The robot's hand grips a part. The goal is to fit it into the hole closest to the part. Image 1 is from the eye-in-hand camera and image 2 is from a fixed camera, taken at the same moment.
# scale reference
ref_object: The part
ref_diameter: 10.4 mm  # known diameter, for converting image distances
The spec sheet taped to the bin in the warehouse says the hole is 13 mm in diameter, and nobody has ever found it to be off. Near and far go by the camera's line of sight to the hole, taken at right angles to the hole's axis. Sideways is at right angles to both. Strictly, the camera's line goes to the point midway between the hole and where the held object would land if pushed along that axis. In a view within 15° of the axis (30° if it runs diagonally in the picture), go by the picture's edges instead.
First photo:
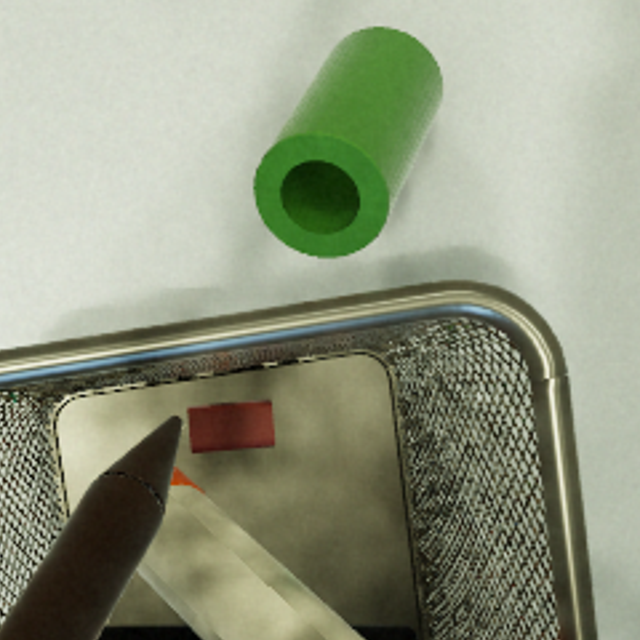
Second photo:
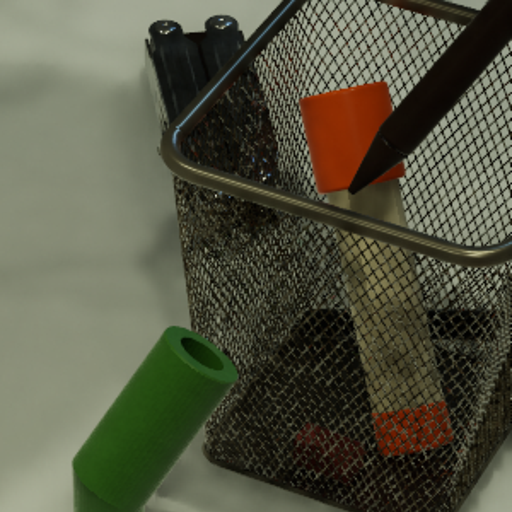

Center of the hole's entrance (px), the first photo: (319, 197)
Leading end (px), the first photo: (176, 420)
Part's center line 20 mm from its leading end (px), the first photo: (116, 521)
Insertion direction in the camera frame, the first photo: [0.34, -0.58, 0.75]
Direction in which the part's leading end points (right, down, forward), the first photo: [0.38, -0.63, 0.68]
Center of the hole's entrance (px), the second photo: (202, 353)
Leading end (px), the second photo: (350, 192)
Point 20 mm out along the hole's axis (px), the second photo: (246, 293)
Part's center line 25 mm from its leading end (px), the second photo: (416, 116)
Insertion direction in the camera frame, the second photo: [-0.54, 0.76, 0.36]
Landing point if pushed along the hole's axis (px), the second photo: (224, 365)
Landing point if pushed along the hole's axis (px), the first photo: (290, 221)
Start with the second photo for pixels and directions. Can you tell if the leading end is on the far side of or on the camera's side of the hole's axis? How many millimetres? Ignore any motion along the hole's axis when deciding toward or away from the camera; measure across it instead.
3.0 mm to the far side
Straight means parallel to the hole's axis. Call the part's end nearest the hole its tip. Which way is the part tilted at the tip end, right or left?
Left
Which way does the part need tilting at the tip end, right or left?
Right
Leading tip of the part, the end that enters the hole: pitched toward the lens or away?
Toward the lens
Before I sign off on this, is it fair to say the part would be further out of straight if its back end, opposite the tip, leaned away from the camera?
Yes
